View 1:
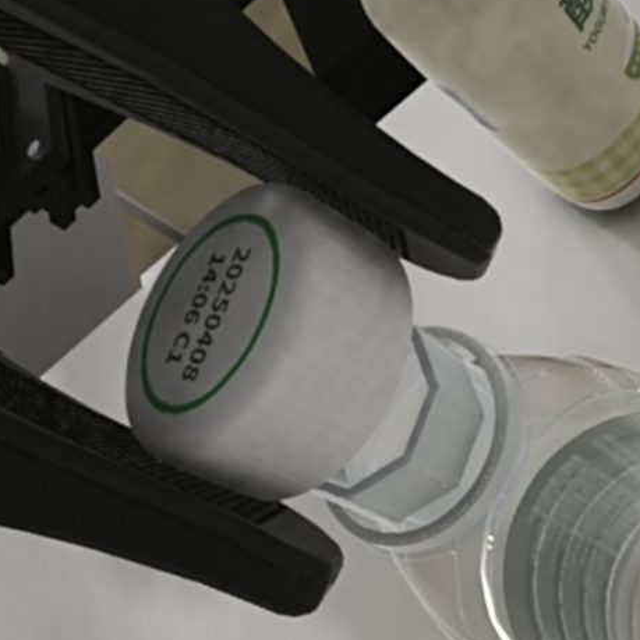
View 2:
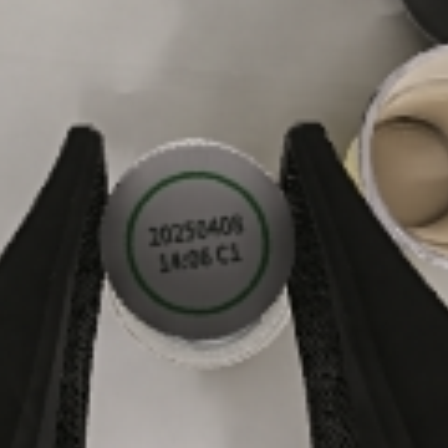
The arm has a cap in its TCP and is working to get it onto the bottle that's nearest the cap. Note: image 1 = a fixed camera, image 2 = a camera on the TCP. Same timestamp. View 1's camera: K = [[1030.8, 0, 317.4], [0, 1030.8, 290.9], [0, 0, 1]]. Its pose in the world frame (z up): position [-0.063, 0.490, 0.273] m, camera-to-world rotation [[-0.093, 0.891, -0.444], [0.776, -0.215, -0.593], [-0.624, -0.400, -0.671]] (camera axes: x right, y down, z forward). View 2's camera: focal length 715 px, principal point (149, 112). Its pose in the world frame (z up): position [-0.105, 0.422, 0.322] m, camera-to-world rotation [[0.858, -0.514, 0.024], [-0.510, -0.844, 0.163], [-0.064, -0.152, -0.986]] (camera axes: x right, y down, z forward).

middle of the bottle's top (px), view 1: (350, 401)
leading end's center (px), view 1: (308, 363)
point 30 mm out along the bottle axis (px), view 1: (185, 310)
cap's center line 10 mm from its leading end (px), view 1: (238, 327)
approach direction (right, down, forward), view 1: [0.62, 0.40, 0.67]
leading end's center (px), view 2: (194, 228)
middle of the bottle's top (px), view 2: (202, 279)
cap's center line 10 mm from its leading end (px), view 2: (196, 238)
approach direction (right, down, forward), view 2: [0.06, 0.15, 0.99]
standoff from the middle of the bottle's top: 19.4 mm
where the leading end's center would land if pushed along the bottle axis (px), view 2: (194, 227)
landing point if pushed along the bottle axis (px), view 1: (409, 419)
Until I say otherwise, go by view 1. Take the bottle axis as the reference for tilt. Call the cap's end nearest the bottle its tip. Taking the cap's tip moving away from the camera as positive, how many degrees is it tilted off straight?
-8.7°
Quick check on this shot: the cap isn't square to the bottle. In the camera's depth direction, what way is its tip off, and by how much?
Toward the camera, 8.7°
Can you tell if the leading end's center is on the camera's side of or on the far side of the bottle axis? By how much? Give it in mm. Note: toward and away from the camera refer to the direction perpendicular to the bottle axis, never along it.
10.1 mm to the camera's side
